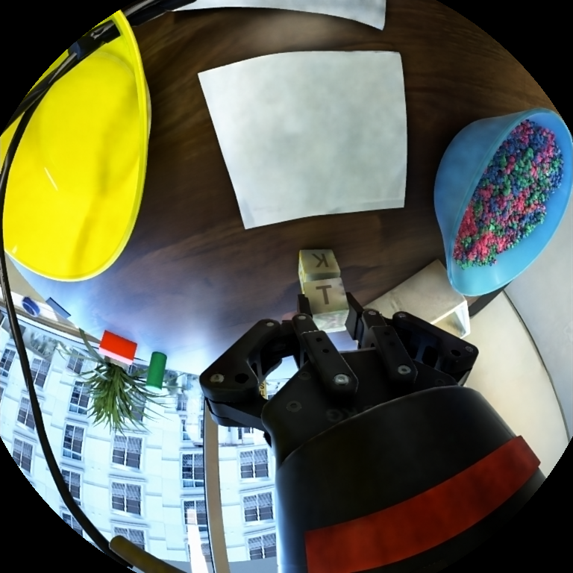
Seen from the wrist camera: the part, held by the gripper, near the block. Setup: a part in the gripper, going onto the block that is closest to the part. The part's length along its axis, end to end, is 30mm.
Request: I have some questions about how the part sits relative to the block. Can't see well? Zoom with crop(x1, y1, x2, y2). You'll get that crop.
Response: crop(270, 250, 370, 350)
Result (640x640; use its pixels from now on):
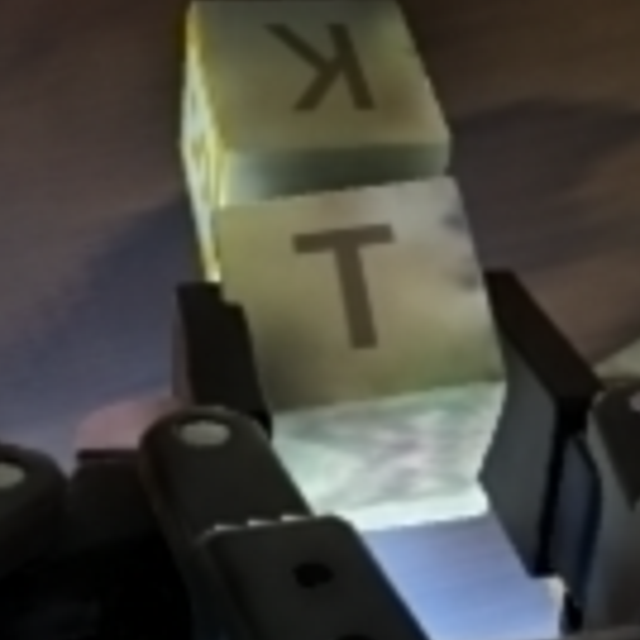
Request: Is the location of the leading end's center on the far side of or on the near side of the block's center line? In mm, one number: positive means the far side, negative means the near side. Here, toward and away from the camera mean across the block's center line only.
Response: 1.5
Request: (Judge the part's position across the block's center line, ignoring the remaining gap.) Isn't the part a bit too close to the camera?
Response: No
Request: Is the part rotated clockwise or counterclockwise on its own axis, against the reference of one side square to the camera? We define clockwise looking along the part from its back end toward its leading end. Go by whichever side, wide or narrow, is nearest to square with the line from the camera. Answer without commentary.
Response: clockwise
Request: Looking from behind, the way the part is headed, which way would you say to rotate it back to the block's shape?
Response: Clockwise.
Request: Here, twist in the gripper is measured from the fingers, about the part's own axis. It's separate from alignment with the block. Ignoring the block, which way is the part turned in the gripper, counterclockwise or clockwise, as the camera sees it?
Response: It's turned counterclockwise in the gripper.
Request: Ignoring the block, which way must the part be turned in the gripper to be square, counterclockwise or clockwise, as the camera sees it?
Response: It must be turned clockwise in the gripper.
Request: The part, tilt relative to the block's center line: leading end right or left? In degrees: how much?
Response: right, 2.7 degrees
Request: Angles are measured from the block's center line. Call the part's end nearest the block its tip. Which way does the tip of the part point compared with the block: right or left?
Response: Right
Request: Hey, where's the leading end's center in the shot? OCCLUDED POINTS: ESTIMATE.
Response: (335, 267)
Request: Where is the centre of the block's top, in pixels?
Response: (328, 225)
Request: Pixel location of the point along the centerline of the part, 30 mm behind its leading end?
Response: (372, 467)
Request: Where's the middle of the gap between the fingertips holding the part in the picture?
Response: (338, 349)
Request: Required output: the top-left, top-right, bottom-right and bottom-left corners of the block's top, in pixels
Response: (224, 150), (457, 138), (417, 290), (209, 304)
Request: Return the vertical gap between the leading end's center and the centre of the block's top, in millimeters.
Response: 5.8 mm
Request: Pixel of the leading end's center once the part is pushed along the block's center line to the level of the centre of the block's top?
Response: (327, 233)
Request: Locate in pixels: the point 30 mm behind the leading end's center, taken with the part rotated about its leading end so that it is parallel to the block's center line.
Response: (384, 465)
